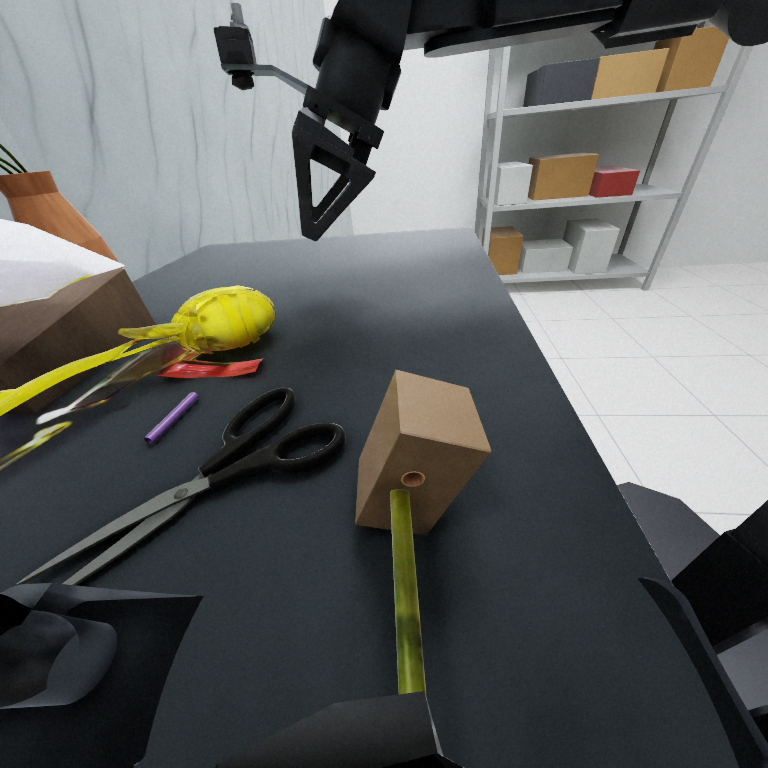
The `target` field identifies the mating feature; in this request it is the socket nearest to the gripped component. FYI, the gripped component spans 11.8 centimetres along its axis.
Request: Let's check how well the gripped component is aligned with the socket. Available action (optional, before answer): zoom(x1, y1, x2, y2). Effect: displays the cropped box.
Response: zoom(320, 430, 460, 570)
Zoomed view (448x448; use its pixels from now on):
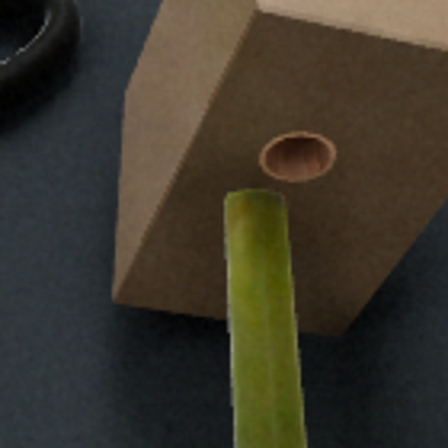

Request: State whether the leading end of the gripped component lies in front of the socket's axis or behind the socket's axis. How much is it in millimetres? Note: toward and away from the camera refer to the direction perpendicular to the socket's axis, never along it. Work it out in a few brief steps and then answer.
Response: Leading end at [254, 193], socket at [297, 157]
Gap along the axis ≈ 3.6 mm
Pushed straight in, it lands at [252, 168]
Its miss has a component of 8.0 px away from the viewer
Scale that way ≈ 4.81 px/mm
Offset = 8.0 / 4.81 = 1.7 mm
So: 1.7 mm behind

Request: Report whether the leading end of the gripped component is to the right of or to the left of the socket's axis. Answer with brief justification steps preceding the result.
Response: Leading end at [254, 193], socket at [297, 157]
Gap along the axis ≈ 3.6 mm
Pushed straight in, it lands at [252, 168]
Its miss has a component of 45.9 px to the left
Scale that way ≈ 7.87 px/mm
Offset = 45.9 / 7.87 = 5.8 mm
So: left

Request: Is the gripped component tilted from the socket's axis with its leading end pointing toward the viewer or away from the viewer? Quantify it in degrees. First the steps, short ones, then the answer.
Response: If it were straight, the gripped component would be seen about 56° from end-on
It's seen about 63° from end-on
Its back end leans 63 - 56 = 7° away from the viewer, so its leading end points toward the viewer
So: 7° toward
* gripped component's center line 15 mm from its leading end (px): [260, 316]
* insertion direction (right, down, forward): [-0.01, -0.60, 0.80]
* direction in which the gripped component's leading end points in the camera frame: [-0.02, -0.70, 0.71]
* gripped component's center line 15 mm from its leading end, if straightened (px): [261, 308]
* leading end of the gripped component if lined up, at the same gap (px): [300, 182]
